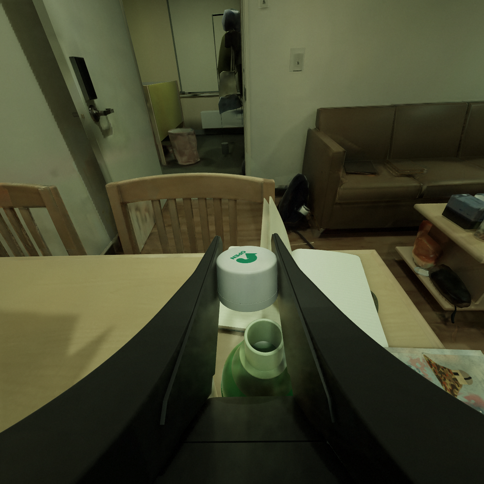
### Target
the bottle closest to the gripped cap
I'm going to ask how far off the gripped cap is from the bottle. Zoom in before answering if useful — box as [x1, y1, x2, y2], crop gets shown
[160, 230, 300, 370]
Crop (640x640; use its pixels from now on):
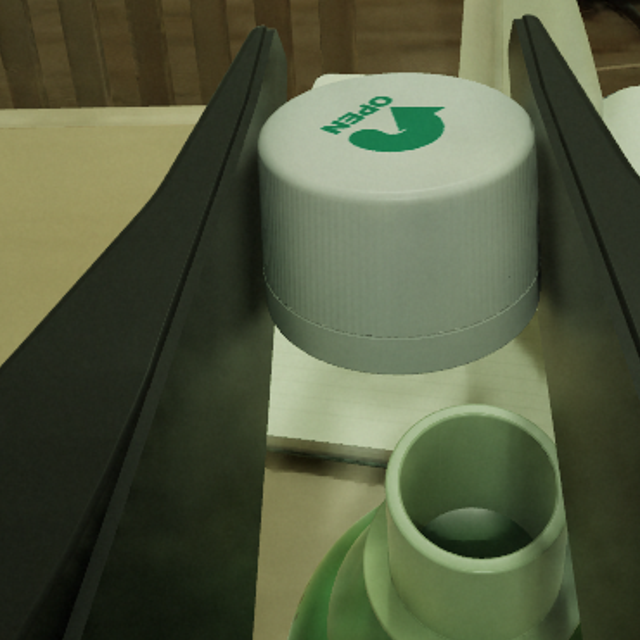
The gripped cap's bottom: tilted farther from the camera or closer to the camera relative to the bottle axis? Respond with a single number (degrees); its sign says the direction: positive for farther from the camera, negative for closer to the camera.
-14
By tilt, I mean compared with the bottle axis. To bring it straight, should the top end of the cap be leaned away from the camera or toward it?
Lean it 14 degrees toward the camera.
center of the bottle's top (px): (477, 482)
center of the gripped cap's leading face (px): (402, 286)
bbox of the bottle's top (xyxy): [383, 401, 572, 574]
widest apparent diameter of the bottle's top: 189 px
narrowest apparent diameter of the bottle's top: 170 px
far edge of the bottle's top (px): (475, 401)
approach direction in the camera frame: [0.04, 0.80, 0.59]
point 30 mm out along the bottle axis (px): (481, 338)
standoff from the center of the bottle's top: 39.3 mm
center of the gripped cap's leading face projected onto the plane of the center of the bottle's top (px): (410, 481)
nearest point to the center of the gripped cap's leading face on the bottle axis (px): (483, 286)
